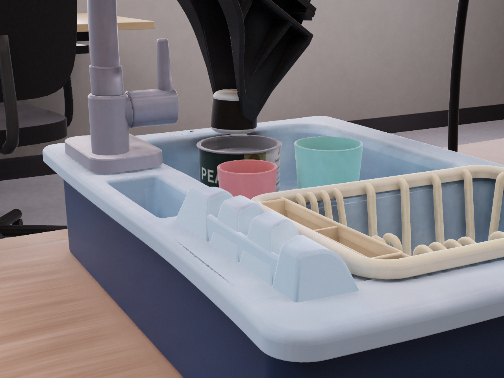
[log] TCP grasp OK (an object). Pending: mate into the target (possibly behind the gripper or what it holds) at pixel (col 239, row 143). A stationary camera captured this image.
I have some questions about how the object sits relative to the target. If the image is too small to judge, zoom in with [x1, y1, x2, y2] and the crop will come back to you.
[140, 50, 290, 200]
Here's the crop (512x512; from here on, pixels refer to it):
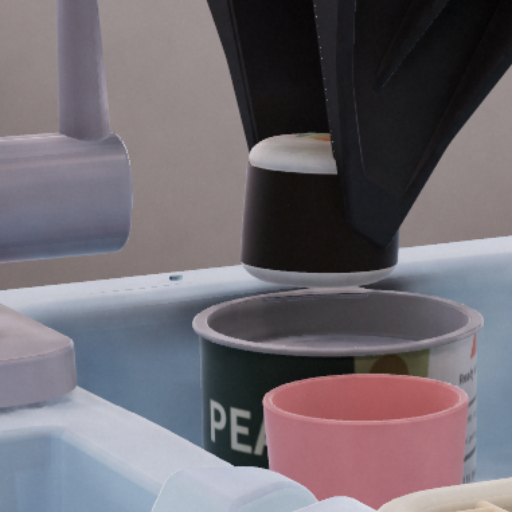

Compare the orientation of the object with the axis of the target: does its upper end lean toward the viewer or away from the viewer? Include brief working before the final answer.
Lower end at (317, 281)
30 mm back along its center line: (323, 150)
If it were straight, that would be at (315, 150)
The difference has a component of 0.9 px away from the viewer
At about 0.66 px/mm, that's 0.9 / 0.66 = 1.4 mm
Its upper end leans asin(1.4 / 30) = 3° that way, so its lower end points toward the viewer
Answer: Away

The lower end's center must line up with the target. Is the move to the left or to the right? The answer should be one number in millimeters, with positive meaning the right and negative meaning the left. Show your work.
Lower end at (317, 281), target at (338, 319)
Gap along the axis ≈ 9.0 mm
Pushed straight in, it lands at (318, 320)
Its miss has a component of 20.1 px to the left
Scale that way ≈ 4.36 px/mm
Offset = 20.1 / 4.36 = 4.6 mm
Answer: 4.6

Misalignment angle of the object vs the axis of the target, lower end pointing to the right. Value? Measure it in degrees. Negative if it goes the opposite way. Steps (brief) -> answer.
Lower end at (317, 281)
30 mm back along its center line: (323, 150)
If it were straight, that would be at (315, 150)
The difference has a component of 7.7 px to the right
At about 4.44 px/mm, that's 7.7 / 4.44 = 1.7 mm
Its upper end leans asin(1.7 / 30) = 3° that way, so its lower end points to the left
Answer: -3

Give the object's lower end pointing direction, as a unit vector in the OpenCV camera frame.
[-0.05, 0.97, 0.22]
